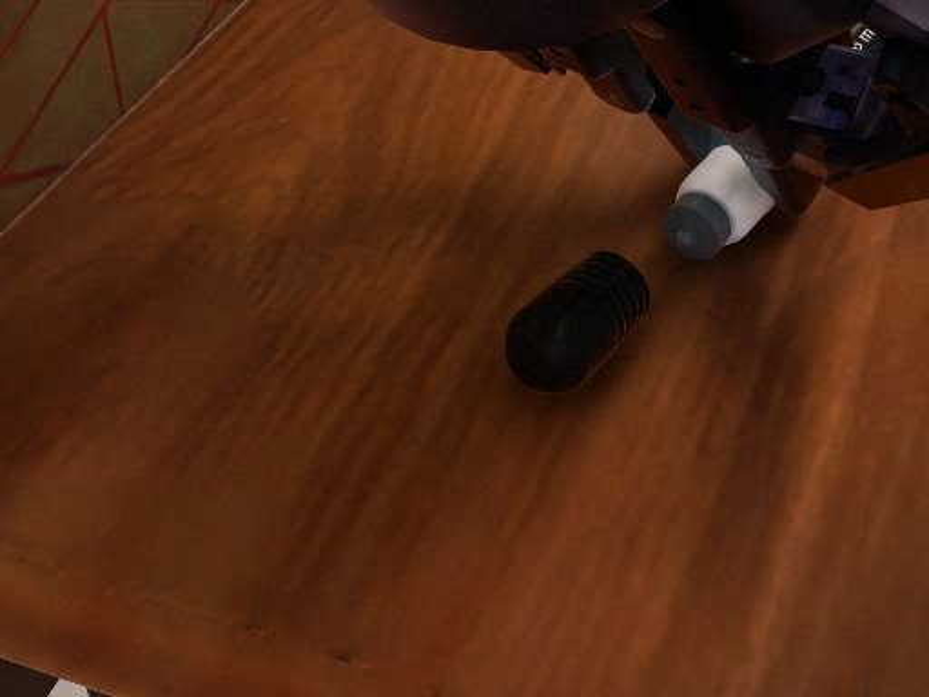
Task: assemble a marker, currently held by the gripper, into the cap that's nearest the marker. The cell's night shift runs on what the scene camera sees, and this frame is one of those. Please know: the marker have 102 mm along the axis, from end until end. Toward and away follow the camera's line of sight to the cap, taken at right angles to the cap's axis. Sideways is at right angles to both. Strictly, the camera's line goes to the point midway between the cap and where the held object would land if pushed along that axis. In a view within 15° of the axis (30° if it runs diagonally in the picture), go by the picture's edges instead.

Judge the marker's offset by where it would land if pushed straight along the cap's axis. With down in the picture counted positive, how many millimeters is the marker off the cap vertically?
3 mm
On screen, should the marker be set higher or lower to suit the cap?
higher
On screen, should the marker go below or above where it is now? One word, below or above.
above
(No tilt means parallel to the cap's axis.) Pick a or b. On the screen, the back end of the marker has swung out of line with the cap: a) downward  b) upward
b
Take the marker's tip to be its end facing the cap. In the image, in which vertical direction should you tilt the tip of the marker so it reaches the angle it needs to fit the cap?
Up
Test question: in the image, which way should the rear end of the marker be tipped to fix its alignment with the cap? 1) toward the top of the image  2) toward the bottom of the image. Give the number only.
2
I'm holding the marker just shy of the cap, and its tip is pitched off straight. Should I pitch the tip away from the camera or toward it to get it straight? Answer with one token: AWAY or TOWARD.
TOWARD
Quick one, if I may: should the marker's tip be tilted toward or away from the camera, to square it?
Toward
